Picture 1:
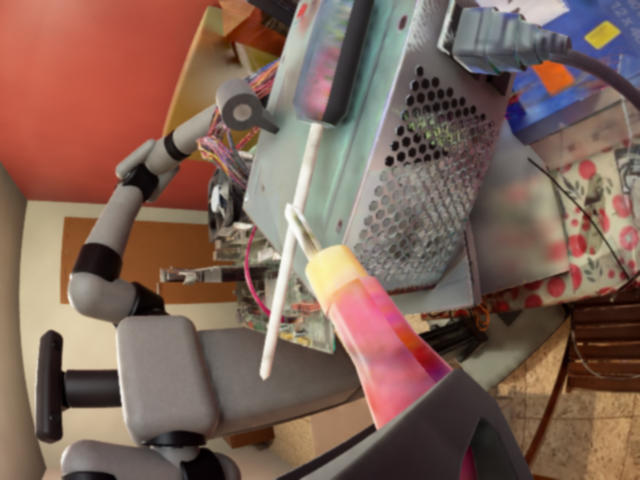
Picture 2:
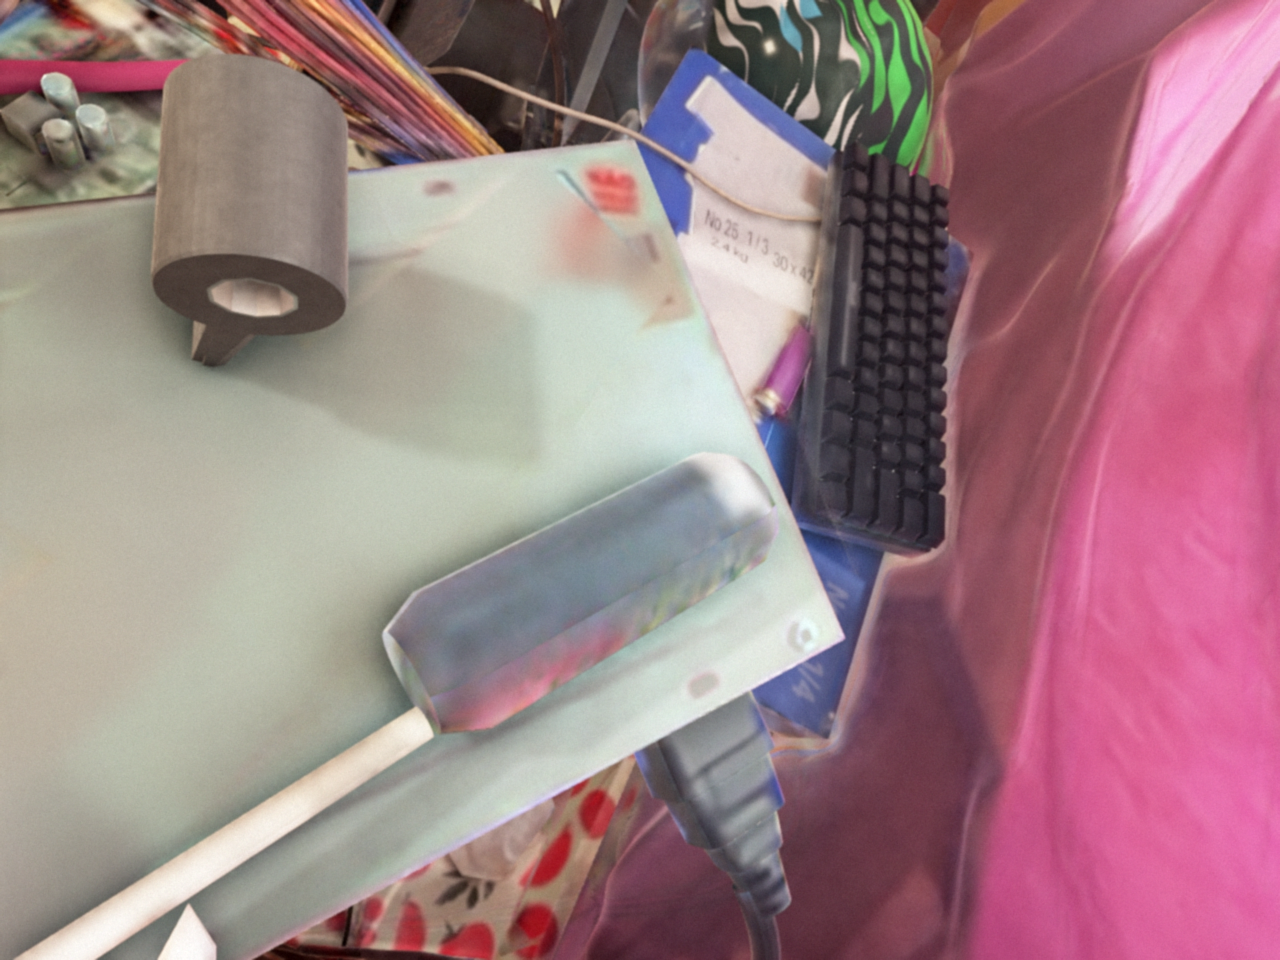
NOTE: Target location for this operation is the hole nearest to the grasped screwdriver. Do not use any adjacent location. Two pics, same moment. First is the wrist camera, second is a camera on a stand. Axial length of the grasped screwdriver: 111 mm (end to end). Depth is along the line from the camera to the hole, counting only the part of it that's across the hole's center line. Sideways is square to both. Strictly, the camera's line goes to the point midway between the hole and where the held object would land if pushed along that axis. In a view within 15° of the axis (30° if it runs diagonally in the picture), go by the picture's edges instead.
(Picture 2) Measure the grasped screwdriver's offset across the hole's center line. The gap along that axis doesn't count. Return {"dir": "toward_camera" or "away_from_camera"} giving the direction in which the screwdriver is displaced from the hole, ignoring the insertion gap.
{"dir": "away_from_camera"}

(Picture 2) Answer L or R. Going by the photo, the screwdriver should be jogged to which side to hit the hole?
R
